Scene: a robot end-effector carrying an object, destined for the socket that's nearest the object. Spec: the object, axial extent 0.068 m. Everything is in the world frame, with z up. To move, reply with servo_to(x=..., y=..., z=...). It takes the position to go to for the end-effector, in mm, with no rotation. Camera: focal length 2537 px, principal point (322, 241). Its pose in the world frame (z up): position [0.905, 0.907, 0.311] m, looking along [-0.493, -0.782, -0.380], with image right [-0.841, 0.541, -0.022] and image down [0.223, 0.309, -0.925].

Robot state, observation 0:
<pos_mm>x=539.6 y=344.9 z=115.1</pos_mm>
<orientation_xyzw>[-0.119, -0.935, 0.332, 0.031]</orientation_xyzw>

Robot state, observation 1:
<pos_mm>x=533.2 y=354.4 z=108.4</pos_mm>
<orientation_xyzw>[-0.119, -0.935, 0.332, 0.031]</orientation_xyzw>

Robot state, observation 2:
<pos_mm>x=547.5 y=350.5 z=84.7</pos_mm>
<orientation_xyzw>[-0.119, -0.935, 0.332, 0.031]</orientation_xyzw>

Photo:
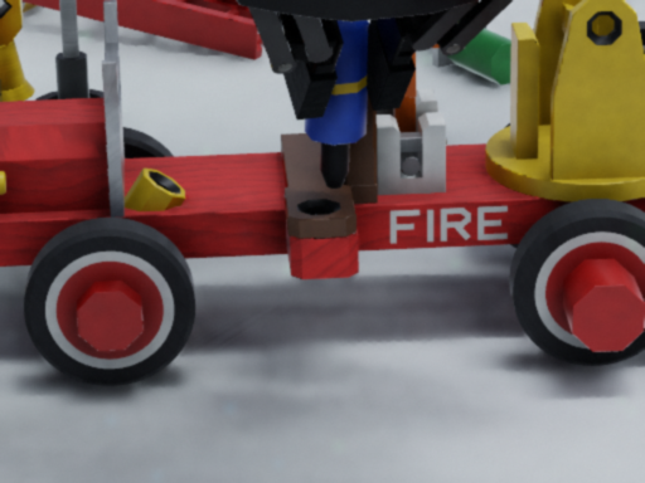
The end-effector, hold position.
servo_to(x=547.5, y=350.5, z=84.7)
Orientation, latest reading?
[-0.119, -0.935, 0.332, 0.031]
